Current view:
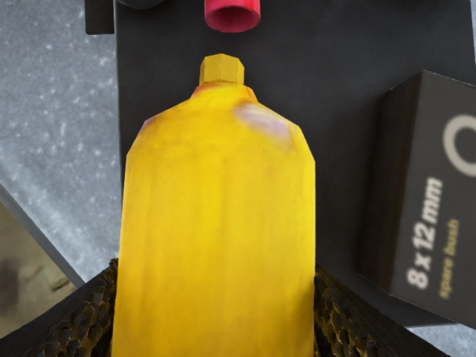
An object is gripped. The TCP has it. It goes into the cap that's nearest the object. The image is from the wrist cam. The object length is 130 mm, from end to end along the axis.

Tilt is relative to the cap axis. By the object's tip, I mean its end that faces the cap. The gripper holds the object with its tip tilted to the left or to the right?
The tip is tilted to the right.

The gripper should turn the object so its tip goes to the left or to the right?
So the tip goes to the left.

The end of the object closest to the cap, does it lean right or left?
It leans right.

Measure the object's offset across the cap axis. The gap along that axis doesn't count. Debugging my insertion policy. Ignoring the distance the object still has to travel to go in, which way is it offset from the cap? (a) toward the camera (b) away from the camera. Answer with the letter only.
a

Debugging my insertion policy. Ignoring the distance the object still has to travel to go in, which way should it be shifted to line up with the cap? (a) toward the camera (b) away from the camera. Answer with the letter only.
b

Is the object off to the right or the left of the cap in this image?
The left

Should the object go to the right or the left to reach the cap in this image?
The right

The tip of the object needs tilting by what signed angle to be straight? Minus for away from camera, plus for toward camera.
+11.7°
